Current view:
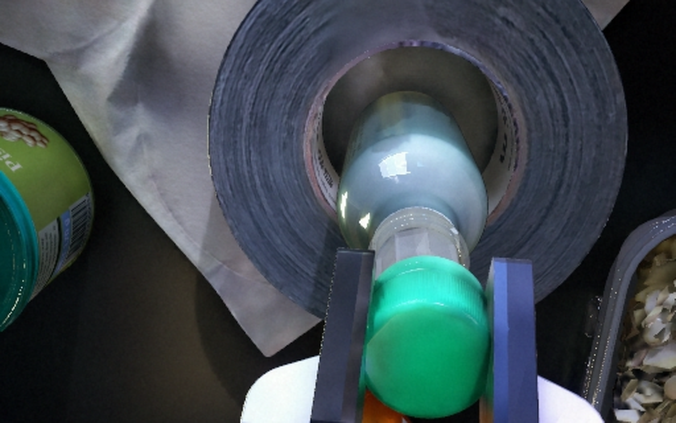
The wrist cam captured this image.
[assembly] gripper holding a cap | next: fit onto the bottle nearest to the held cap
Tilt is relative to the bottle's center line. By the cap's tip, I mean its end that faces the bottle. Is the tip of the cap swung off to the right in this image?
Yes.

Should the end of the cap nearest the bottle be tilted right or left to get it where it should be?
left

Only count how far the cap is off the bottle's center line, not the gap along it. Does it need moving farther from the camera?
Yes.

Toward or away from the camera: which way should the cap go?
Away from the camera

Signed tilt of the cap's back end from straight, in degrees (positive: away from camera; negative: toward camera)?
+3°

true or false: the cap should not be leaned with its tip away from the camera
false

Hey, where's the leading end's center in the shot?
(426, 310)

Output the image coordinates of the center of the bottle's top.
(421, 294)

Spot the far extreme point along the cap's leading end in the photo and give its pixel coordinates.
(433, 362)

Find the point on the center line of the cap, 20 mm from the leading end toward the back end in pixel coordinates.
(426, 361)

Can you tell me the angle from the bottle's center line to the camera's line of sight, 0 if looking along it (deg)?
24°

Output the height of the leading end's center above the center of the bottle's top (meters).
0.013 m

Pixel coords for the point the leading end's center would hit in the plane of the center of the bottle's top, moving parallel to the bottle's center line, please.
(423, 285)

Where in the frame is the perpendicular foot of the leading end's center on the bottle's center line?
(424, 319)

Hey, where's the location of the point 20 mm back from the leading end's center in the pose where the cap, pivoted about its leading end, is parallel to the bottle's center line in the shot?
(432, 356)
